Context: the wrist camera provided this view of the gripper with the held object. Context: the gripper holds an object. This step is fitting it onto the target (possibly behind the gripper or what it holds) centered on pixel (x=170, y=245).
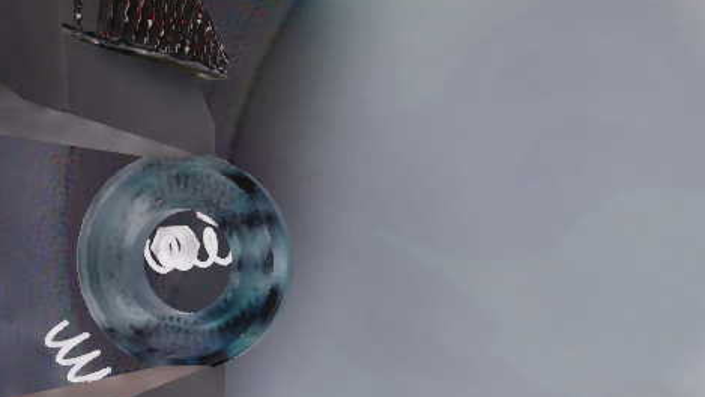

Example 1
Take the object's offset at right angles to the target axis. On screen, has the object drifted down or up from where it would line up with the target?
Down

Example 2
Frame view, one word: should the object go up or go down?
up

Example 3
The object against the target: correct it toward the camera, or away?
away

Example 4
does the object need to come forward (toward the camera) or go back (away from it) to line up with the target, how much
back, 8 mm

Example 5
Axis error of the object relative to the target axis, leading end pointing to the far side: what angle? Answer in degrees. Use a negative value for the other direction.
0.9

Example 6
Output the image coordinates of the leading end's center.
[192, 261]

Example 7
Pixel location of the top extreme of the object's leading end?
[188, 155]

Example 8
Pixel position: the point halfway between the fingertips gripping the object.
[211, 260]

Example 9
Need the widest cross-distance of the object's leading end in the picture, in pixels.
211

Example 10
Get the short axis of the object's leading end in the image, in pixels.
200

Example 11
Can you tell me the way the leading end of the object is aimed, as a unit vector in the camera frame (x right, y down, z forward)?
[0.10, -0.05, 0.99]

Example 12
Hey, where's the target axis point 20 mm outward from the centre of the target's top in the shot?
[119, 245]

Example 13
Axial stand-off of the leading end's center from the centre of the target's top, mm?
6 mm

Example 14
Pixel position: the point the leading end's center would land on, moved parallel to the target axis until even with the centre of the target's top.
[205, 261]

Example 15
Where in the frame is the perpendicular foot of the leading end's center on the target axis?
[156, 245]

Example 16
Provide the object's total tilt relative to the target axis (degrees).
1.8
